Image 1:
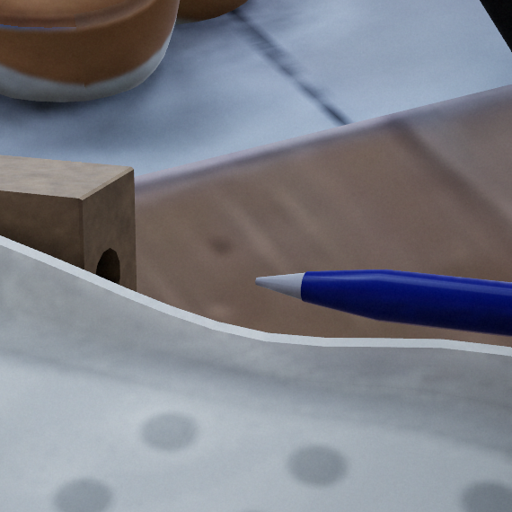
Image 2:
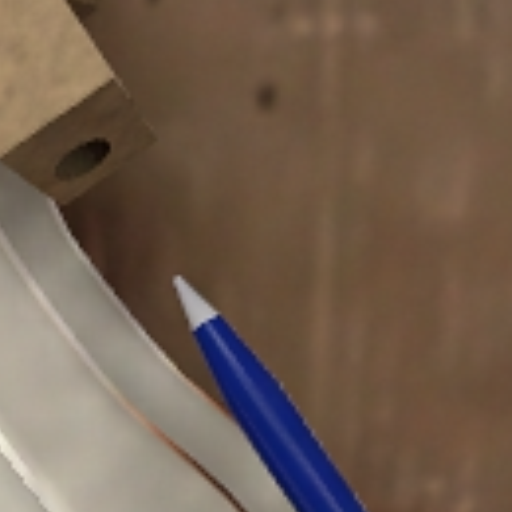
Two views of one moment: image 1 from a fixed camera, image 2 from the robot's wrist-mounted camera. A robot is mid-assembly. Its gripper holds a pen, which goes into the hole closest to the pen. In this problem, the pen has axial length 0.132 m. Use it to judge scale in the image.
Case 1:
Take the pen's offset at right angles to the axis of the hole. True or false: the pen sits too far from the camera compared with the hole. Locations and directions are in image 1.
True
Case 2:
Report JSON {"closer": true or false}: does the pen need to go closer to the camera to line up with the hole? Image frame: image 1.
{"closer": true}
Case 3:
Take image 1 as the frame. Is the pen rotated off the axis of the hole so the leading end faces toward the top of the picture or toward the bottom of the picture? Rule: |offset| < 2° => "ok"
ok
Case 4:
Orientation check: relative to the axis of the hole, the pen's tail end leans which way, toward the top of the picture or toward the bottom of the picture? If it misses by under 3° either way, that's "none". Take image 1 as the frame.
none
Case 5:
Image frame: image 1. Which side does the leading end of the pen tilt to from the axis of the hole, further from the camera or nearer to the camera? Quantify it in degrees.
0°
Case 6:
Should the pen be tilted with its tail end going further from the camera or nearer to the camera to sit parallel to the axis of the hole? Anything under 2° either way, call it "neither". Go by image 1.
neither
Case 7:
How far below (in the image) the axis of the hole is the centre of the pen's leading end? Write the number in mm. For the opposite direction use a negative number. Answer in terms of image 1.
-2.5
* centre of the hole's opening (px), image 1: x=107, y=279
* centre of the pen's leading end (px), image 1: x=256, y=281
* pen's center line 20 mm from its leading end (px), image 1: x=381, y=295
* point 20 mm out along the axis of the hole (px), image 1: x=223, y=293
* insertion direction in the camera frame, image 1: [-0.89, -0.11, 0.43]
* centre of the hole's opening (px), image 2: x=82, y=160
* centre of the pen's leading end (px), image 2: x=176, y=278
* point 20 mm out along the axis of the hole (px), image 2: x=147, y=265
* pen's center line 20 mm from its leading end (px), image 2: x=253, y=396
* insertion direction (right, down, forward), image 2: [-0.54, -0.79, 0.30]
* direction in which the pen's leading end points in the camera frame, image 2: [-0.54, -0.78, 0.31]
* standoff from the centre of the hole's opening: 24.5 mm
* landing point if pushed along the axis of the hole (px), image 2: x=93, y=146
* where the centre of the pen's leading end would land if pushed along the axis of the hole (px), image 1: x=114, y=264
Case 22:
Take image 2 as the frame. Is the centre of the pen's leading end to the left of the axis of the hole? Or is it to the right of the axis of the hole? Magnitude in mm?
right, 2.5 mm
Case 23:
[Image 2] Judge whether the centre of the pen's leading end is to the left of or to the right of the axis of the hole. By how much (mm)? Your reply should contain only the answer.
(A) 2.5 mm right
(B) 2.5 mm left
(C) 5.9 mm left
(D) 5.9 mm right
A
